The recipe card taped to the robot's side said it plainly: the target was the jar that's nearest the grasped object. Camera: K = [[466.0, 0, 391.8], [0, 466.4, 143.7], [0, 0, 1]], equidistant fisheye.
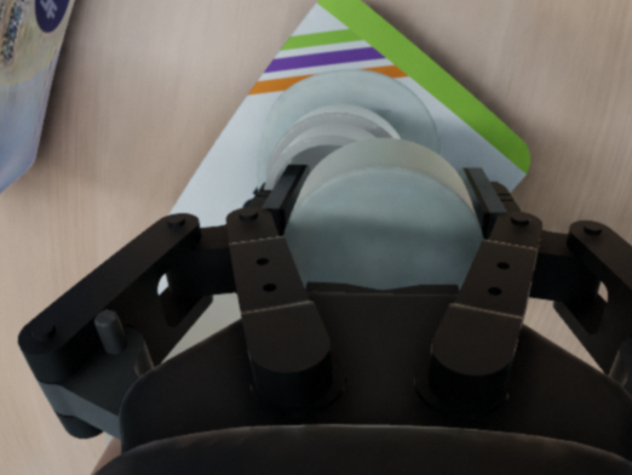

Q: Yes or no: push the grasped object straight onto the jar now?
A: No. Swing the grasped object's tail end 5.2 deg closer to the camera, pivoting on its leading end. Move the grasped object 16.8 mm left. Then guide it straight on.

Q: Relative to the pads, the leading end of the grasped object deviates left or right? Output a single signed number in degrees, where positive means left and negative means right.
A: 0.0
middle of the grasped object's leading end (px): x=384, y=221
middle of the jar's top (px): x=331, y=204
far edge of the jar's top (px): x=322, y=266
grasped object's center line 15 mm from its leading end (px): x=383, y=247
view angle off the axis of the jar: 22.1 deg
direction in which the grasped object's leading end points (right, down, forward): [-0.01, -0.32, 0.95]
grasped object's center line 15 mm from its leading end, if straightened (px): x=383, y=243
